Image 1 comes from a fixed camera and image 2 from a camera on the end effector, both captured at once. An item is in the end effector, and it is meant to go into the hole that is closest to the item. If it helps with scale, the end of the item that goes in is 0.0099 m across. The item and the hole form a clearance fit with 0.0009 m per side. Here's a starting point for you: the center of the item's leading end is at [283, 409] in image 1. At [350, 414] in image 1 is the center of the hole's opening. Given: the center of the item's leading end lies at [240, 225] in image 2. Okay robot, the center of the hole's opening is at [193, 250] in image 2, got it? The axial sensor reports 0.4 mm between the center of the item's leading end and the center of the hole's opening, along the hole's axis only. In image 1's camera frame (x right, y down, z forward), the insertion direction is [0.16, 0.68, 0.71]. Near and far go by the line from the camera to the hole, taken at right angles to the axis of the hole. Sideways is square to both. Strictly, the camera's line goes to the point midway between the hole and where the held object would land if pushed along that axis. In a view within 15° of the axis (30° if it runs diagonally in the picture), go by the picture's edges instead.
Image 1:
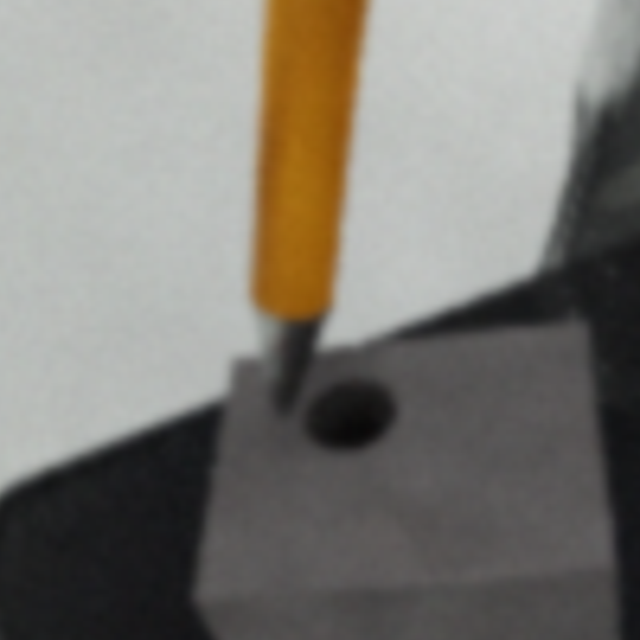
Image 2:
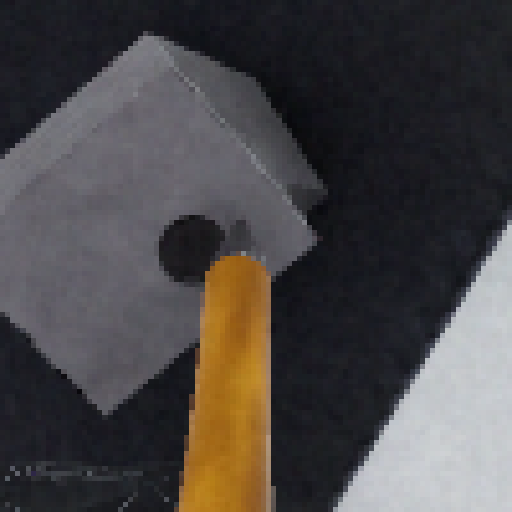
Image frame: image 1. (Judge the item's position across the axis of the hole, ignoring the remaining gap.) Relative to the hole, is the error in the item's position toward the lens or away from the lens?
Away from the lens

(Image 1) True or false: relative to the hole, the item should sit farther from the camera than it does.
False

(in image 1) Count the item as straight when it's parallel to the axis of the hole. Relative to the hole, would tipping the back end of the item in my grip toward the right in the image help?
No

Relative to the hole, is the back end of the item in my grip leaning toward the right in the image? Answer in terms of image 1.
Yes
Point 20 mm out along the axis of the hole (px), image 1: [314, 294]
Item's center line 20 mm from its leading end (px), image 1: [292, 281]
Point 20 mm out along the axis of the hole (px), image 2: [207, 286]
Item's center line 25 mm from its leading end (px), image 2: [236, 306]
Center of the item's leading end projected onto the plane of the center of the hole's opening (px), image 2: [240, 224]
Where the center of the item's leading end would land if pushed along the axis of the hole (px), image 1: [284, 411]

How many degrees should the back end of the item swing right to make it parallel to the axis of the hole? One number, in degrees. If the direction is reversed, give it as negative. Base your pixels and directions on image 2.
14.4

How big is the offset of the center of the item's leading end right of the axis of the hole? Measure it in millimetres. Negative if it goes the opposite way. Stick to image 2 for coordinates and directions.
8.8

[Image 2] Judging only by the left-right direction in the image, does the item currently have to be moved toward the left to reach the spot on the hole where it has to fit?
Yes
